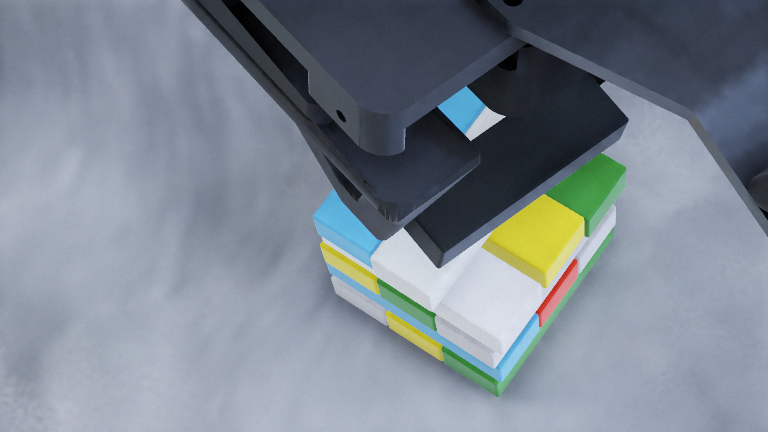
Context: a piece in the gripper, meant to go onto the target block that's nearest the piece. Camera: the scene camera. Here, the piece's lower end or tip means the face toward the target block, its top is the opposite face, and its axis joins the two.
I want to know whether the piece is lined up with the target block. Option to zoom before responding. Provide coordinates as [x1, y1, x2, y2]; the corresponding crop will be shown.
[350, 0, 740, 390]
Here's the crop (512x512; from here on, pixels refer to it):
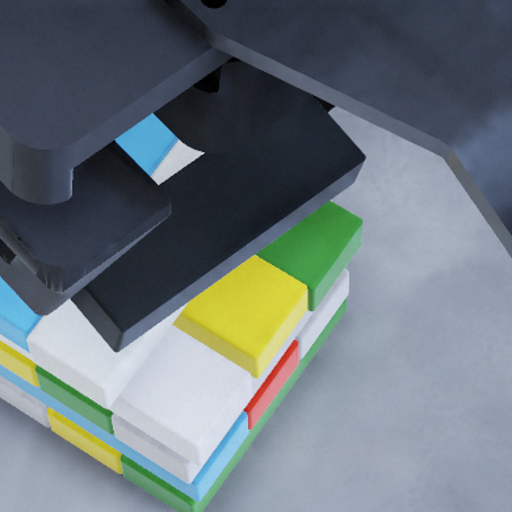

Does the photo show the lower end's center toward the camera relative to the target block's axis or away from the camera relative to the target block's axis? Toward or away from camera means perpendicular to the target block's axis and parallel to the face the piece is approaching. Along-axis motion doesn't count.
Away

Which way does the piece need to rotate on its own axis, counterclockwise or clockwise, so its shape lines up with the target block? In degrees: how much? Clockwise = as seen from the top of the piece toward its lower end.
16° counterclockwise

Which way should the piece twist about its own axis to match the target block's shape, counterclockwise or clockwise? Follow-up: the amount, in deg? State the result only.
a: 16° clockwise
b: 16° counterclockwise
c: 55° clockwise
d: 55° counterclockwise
b

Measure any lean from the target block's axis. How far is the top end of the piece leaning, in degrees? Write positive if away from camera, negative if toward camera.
-2°

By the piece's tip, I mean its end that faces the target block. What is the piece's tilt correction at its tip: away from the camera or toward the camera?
The tip needs 2° toward the camera.

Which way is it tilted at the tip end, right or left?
left

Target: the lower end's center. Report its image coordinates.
(205, 230)

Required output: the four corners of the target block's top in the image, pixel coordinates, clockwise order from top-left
(233, 239), (310, 285), (256, 361), (179, 313)

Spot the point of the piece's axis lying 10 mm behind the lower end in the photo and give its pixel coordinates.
(215, 204)

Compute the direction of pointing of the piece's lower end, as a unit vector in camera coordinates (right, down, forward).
[-0.09, 0.38, 0.92]

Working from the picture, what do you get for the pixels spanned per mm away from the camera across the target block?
5.3

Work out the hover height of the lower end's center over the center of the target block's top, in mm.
27.6

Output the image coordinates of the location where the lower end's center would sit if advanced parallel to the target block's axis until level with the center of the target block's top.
(212, 298)

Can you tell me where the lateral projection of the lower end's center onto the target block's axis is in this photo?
(240, 231)
